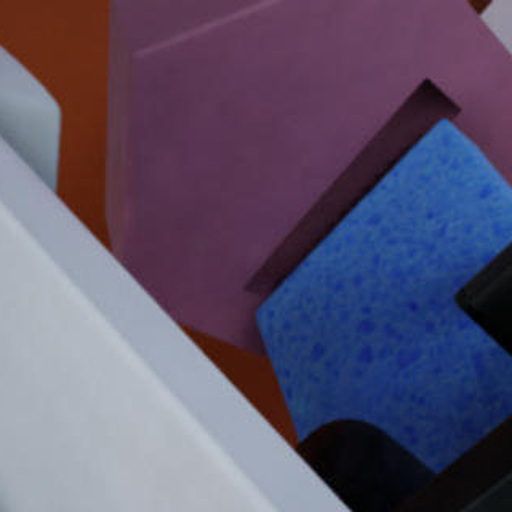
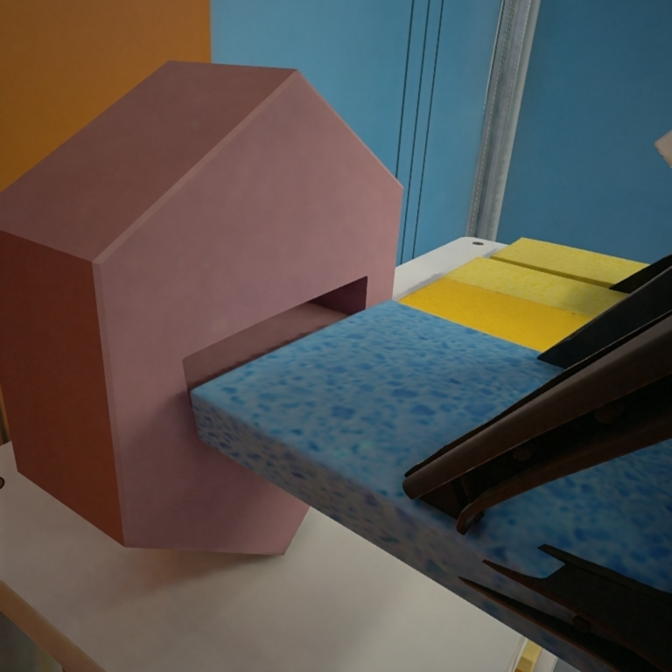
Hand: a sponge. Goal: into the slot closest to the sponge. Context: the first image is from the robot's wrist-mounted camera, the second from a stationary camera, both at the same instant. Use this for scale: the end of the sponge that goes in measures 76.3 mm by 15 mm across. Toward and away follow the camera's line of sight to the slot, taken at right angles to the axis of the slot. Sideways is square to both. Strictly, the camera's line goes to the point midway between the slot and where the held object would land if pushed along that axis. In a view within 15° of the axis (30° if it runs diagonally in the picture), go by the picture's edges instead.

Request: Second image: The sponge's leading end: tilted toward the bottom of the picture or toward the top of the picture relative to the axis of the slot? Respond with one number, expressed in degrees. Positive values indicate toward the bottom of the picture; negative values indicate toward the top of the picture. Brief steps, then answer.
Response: Leading end at (302, 358)
50 mm back along its center line: (474, 435)
If it were straight, that would be at (480, 425)
The difference has a component of 11.4 px toward the bottom of the picture
At about 4.53 px/mm, that's 11.4 / 4.53 = 2.5 mm
Its rear end leans asin(2.5 / 50) = 3° that way, so its leading end points toward the top of the picture
Final answer: -3
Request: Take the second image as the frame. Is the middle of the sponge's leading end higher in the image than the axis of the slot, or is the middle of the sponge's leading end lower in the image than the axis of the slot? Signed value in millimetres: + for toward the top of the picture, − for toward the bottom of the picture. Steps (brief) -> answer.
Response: Leading end at (302, 358), slot at (291, 334)
Gap along the axis ≈ 6.6 mm
Pushed straight in, it lands at (283, 351)
Its miss has a component of 18.9 px toward the bottom of the picture
Scale that way ≈ 3.69 px/mm
Offset = 18.9 / 3.69 = 5.1 mm
Final answer: -5.1
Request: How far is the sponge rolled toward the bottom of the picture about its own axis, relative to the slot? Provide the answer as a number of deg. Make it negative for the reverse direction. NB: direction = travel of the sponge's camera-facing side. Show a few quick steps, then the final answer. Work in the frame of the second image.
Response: Across its leading end, its midline runs from (301, 382) to (303, 333)
Matched to the slot, that would run from (301, 382) to (304, 333)
So it's rolled about 1° toward the bottom of the picture
Final answer: +1
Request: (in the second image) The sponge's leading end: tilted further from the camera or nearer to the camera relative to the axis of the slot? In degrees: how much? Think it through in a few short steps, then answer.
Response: Leading end at (302, 358)
50 mm back along its center line: (474, 435)
If it were straight, that would be at (480, 425)
The difference has a component of 2.4 px nearer to the camera
At about 1.19 px/mm, that's 2.4 / 1.19 = 2.0 mm
Its rear end leans asin(2.0 / 50) = 2° that way, so its leading end points further from the camera
Final answer: further, 2°
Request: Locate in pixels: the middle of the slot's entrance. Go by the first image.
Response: (348, 201)
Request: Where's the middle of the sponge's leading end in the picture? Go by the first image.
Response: (357, 230)
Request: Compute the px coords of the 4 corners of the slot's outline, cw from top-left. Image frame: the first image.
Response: (427, 75), (462, 110), (282, 306), (241, 286)
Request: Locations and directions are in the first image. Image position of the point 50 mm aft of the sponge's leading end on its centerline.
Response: (427, 364)
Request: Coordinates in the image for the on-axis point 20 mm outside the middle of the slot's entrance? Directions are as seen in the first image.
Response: (374, 243)
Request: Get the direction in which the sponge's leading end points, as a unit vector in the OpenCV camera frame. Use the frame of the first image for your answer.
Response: [-0.36, -0.69, 0.63]
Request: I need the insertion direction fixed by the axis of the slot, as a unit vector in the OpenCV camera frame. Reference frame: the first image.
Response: [-0.38, -0.64, 0.66]
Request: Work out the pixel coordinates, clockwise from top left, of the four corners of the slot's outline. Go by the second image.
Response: (184, 354), (368, 274), (364, 320), (187, 415)
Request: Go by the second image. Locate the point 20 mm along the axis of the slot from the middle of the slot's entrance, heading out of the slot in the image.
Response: (353, 355)
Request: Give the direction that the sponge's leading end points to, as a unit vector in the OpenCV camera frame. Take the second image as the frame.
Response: [-0.78, -0.32, 0.54]
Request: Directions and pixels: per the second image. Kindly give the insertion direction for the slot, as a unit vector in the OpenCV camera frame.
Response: [-0.82, -0.28, 0.50]
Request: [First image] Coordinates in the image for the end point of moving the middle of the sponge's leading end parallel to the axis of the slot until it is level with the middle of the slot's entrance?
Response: (349, 217)
